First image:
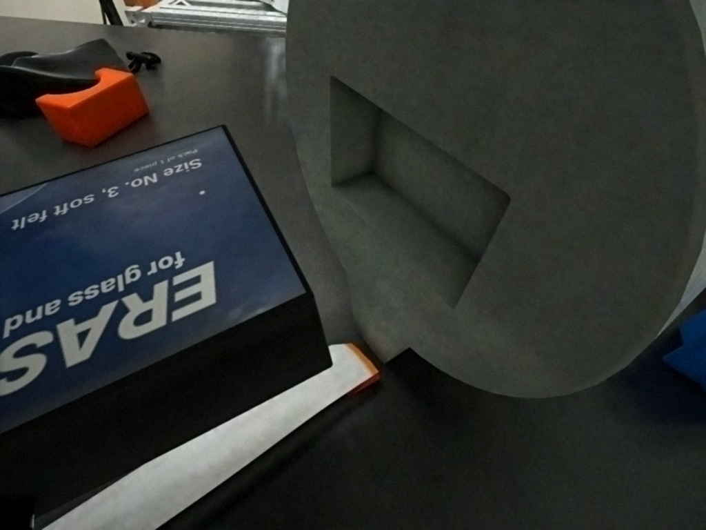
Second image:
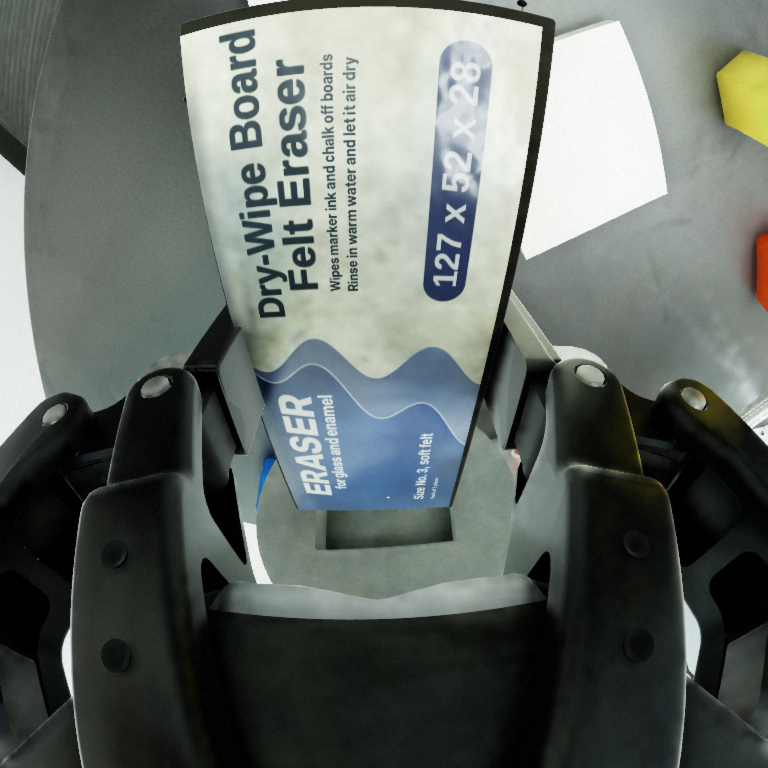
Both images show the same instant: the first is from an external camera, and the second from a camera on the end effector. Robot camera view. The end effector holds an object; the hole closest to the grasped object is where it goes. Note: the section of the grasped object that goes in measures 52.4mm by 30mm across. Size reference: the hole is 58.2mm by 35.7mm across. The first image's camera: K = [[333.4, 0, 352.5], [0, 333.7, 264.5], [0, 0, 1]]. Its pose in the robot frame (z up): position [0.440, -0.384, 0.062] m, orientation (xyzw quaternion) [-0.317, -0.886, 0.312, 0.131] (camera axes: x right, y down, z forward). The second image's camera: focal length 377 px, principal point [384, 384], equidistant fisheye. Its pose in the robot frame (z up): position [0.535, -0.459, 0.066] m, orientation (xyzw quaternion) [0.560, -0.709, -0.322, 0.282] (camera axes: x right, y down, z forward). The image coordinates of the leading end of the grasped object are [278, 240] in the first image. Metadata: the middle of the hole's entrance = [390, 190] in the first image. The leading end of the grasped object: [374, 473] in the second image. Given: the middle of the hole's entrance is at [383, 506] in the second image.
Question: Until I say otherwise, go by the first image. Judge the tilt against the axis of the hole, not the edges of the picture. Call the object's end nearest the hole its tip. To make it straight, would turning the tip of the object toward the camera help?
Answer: No
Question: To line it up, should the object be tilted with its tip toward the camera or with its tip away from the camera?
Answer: Tilt it 9° with its tip away from the camera.
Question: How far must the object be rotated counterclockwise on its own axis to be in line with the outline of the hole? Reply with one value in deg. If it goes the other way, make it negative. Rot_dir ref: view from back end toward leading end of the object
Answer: 0
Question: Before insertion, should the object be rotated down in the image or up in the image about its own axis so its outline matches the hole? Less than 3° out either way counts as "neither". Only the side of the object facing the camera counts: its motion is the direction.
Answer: neither
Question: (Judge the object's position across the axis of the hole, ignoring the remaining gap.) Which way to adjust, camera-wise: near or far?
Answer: Near.
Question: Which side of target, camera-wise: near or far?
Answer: Far.
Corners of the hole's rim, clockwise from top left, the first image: [329, 72], [512, 197], [454, 311], [331, 187]
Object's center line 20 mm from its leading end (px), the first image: [186, 277]
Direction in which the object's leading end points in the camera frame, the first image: [0.89, -0.39, 0.23]
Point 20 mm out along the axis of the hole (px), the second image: [377, 488]
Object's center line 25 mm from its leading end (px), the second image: [373, 429]
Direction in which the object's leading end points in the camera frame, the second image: [-0.01, 0.71, 0.71]
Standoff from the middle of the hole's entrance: 31 mm
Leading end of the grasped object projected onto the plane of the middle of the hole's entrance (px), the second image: [384, 504]
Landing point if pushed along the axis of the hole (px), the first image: [389, 192]
